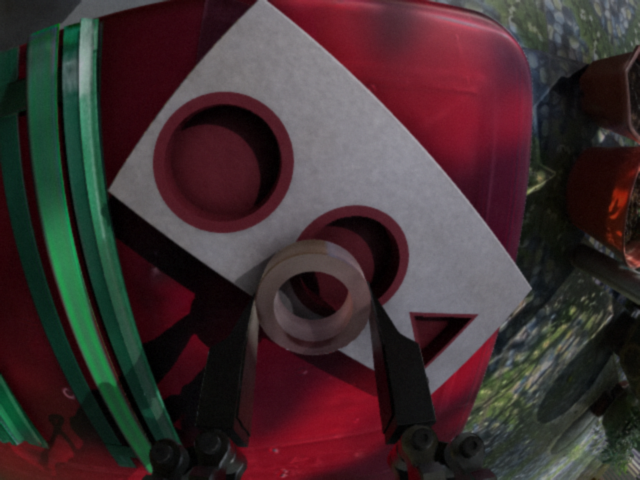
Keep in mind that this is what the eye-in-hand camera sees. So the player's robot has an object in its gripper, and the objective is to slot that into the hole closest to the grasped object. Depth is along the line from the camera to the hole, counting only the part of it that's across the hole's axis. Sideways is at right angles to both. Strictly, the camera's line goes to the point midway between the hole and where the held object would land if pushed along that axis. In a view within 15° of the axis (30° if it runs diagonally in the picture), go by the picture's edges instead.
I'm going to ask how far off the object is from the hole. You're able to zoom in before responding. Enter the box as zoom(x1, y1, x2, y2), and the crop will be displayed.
zoom(70, 130, 380, 440)
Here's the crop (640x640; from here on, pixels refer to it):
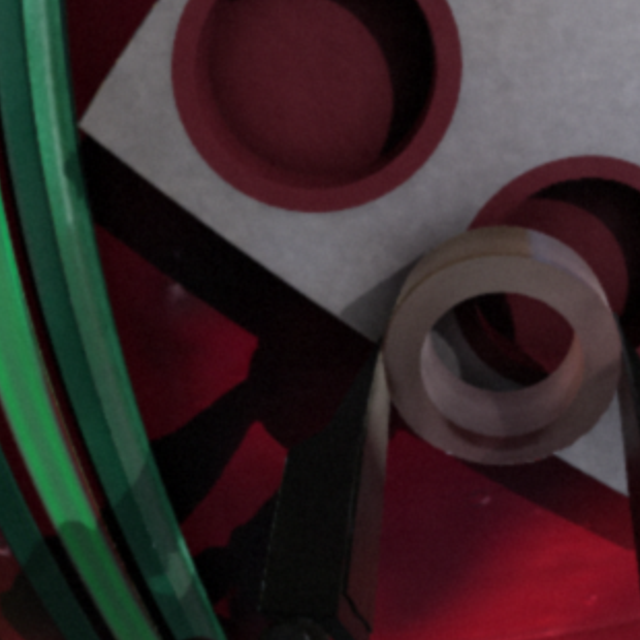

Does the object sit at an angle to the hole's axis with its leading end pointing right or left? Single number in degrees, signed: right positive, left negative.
7

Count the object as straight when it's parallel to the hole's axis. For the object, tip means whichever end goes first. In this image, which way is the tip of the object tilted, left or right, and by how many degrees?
Right, 7 degrees

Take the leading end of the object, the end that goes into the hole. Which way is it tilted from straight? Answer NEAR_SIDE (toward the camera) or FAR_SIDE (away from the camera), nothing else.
FAR_SIDE

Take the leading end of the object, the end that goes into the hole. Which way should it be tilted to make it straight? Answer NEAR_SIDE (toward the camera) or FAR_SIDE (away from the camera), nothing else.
NEAR_SIDE
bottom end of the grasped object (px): [502, 328]
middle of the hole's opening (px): [581, 282]
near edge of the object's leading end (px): [454, 235]
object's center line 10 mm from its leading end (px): [502, 351]
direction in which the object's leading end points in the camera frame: [-0.02, -0.27, 0.96]
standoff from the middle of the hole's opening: 5 mm
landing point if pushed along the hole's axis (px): [498, 317]
